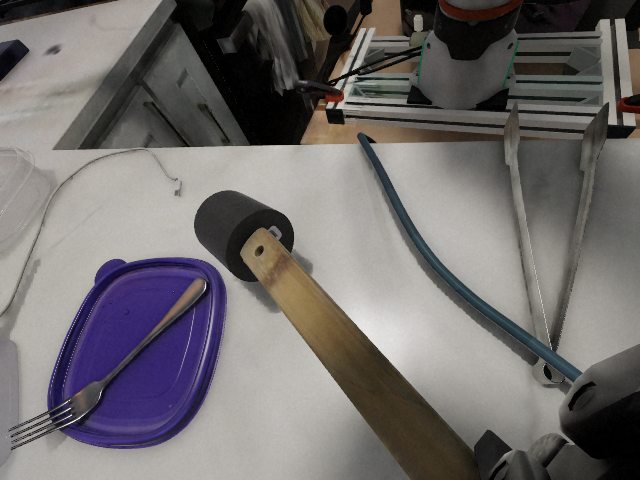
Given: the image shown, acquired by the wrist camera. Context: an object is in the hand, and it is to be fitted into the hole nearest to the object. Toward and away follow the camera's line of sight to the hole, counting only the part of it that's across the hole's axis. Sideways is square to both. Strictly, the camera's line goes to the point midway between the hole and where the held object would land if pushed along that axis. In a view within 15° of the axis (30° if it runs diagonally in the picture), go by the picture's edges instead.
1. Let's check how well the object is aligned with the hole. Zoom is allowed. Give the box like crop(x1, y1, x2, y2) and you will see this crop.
crop(140, 180, 320, 360)
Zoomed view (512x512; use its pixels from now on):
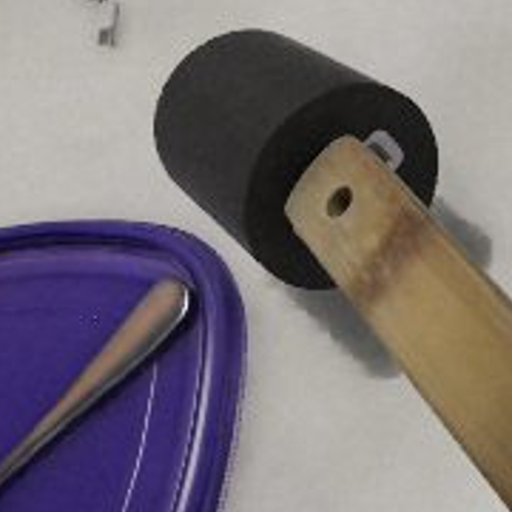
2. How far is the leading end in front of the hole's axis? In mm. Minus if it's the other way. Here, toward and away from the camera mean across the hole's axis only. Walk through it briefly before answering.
Leading end at (318,171), hole at (349,190)
Gap along the axis ≈ 3.3 mm
Pushed straight in, it lands at (312,166)
Its miss has a component of 44.1 px toward the viewer
Scale that way ≈ 3.27 px/mm
Offset = 44.1 / 3.27 = 13.5 mm
So: 13.5
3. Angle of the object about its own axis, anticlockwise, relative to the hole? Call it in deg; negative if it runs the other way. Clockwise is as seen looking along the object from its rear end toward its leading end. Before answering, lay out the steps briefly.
Across its leading end, its midline runs from (296,199) to (341,143)
Matched to the hole, that would run from (292,195) to (345,147)
So it's rolled about 10° anticlockwise
So: 10
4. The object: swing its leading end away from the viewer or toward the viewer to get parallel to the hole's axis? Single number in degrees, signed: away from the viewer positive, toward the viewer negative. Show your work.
If it were straight, the object would be seen about 36° from end-on
It's seen about 36° from end-on
Its rear end leans 36 - 36 = 0°
So: 0
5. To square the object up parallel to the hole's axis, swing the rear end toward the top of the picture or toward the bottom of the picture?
Up
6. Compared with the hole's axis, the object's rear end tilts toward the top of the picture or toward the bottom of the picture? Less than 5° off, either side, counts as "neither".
Down
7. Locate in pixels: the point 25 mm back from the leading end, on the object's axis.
(362,222)
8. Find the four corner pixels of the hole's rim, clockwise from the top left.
(373,138), (396,162), (325,241), (300,219)
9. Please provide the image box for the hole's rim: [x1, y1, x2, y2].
[300, 138, 396, 241]
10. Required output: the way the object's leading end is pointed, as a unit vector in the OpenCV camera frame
[-0.55, -0.45, 0.71]
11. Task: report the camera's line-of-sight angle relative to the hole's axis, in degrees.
38
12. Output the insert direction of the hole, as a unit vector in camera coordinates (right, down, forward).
[-0.65, -0.34, 0.68]
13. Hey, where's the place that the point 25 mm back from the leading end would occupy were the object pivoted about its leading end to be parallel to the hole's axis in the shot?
(374,209)
